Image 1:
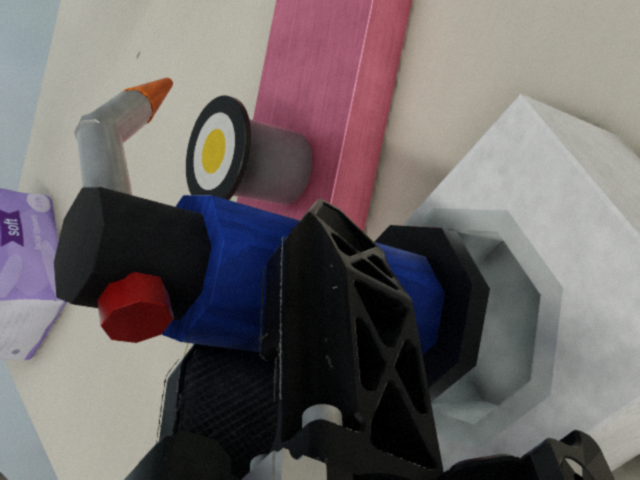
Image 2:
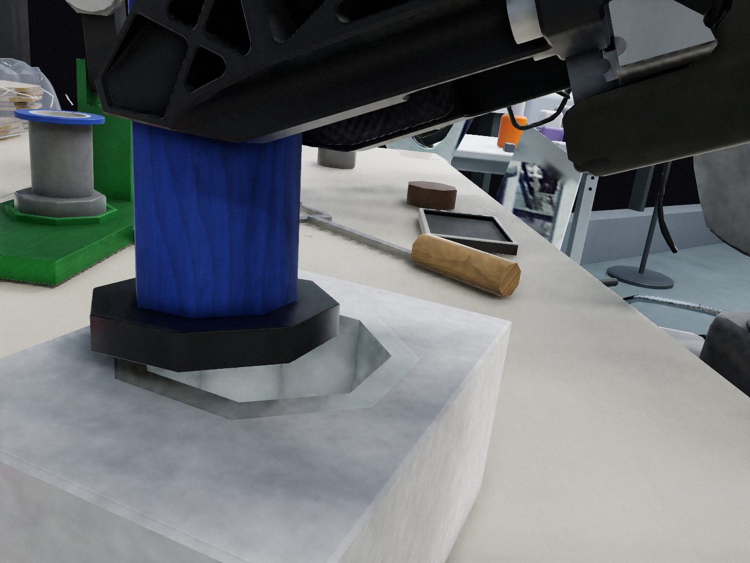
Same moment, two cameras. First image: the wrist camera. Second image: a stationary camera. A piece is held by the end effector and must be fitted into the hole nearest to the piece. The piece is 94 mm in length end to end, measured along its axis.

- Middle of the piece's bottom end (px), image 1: (415,313)
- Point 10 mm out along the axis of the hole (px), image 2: (270,297)
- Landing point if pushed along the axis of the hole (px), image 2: (215,343)

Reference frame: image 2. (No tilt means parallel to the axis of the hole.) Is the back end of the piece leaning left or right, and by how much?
Left, 2°

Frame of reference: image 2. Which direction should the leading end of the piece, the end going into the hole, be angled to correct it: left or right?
left
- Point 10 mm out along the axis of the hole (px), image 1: (429,320)
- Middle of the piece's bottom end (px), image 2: (216,328)
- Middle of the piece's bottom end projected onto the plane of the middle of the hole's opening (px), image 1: (424,314)
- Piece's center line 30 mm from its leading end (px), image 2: (216,179)
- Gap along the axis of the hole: 3 mm
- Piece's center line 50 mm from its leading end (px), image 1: (266,282)

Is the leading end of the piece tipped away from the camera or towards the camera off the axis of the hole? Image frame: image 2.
Towards
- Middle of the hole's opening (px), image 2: (267,342)

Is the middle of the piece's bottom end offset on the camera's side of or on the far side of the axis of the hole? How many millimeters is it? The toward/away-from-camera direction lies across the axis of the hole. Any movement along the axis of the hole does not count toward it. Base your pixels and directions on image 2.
Camera's side, 2 mm

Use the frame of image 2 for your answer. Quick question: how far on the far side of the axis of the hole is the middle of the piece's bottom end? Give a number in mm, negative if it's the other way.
-2
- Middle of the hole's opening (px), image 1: (454,321)

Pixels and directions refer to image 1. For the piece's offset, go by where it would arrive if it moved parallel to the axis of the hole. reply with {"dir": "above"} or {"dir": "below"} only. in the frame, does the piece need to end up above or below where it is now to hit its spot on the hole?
{"dir": "below"}

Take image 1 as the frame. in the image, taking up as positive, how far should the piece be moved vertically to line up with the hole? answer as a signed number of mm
-1 mm

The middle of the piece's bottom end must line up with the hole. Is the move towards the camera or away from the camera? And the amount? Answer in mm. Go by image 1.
Towards, 11 mm

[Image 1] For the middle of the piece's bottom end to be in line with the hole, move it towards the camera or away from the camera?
Towards
